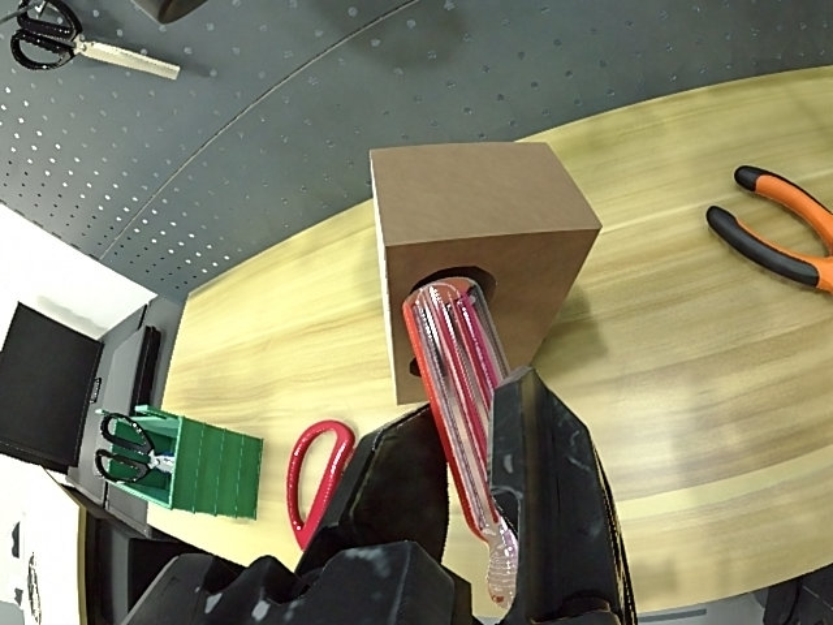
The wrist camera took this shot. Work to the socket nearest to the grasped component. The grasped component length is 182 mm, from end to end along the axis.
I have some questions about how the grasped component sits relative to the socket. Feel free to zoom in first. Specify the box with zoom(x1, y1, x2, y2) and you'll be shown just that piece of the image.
zoom(230, 160, 560, 490)
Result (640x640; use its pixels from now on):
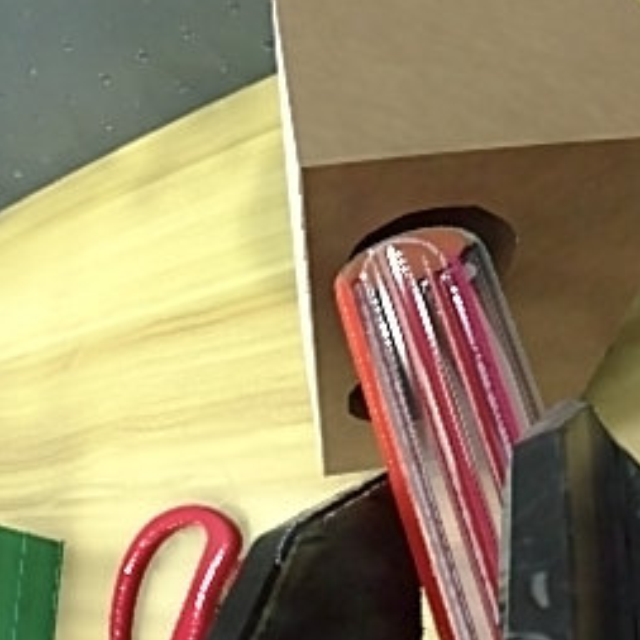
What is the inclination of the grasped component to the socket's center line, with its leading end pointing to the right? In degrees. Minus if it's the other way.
-4.4
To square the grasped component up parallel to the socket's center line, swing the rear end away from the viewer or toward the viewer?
toward
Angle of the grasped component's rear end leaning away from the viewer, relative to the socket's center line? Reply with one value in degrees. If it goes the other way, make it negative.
14.1
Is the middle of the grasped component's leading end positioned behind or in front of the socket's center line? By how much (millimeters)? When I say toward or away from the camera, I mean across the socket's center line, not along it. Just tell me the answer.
7.1 mm in front
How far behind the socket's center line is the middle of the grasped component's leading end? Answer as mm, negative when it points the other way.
-7.1
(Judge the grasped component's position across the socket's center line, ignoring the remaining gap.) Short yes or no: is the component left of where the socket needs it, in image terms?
Yes
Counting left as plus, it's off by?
3.7 mm
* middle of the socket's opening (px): (433, 263)
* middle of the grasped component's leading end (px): (404, 255)
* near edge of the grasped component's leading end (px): (397, 226)
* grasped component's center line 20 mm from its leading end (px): (449, 388)
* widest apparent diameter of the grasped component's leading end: 147 px
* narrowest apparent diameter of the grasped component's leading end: 54 px
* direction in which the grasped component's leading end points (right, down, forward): [-0.28, -0.90, 0.33]
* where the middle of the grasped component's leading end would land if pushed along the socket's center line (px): (401, 242)
